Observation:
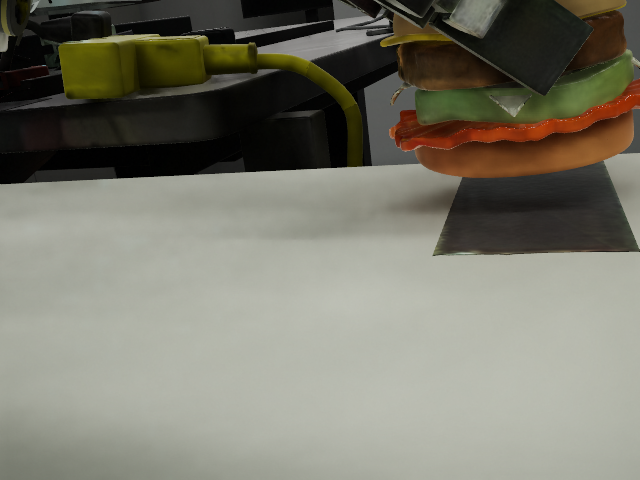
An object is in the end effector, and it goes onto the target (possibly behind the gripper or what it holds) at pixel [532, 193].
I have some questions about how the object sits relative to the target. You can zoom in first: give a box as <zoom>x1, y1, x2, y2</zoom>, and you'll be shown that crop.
<zoom>300, 40, 640, 380</zoom>
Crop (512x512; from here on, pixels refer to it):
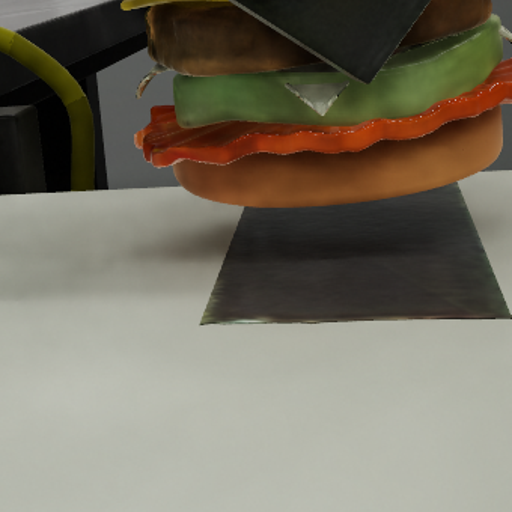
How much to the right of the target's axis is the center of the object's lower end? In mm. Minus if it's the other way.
-3.3
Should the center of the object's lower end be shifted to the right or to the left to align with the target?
Right
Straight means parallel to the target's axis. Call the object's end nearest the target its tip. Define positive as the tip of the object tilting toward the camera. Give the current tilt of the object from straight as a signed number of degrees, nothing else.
-2
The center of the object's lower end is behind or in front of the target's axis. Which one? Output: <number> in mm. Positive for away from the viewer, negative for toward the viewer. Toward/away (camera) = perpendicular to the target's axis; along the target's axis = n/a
+5.2
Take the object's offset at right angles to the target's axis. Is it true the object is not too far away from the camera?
No
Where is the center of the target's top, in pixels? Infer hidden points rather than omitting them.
(350, 231)
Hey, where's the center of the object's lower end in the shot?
(331, 163)
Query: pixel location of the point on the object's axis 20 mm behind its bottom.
(324, 73)
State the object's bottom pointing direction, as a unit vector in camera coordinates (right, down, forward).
[0.17, 0.93, 0.32]
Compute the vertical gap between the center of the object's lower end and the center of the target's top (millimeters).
14.3 mm
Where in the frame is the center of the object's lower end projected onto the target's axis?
(347, 167)
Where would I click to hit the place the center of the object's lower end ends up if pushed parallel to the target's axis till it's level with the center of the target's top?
(334, 226)
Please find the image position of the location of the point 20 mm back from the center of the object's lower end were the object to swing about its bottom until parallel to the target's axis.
(328, 72)
